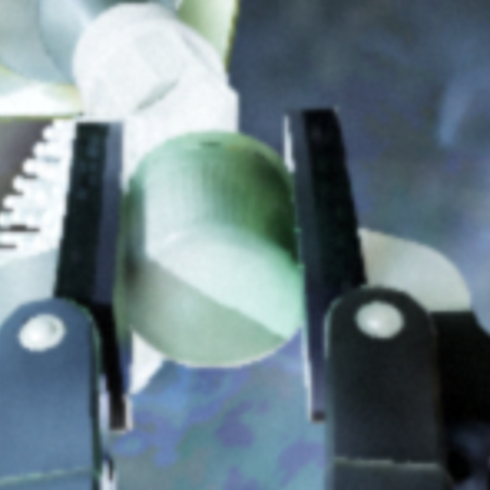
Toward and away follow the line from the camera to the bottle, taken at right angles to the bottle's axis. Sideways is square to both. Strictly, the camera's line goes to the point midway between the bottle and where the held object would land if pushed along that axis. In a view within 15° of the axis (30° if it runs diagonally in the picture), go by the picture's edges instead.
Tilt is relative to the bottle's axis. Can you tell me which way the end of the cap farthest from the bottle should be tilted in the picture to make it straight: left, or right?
Right
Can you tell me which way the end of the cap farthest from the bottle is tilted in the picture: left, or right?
Left
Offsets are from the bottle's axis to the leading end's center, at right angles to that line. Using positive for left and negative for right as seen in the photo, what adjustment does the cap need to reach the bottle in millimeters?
-2 mm
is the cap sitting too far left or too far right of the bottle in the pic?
too far left
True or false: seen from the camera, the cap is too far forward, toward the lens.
False
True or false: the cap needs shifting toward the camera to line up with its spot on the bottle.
True
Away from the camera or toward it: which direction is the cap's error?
Away from the camera.
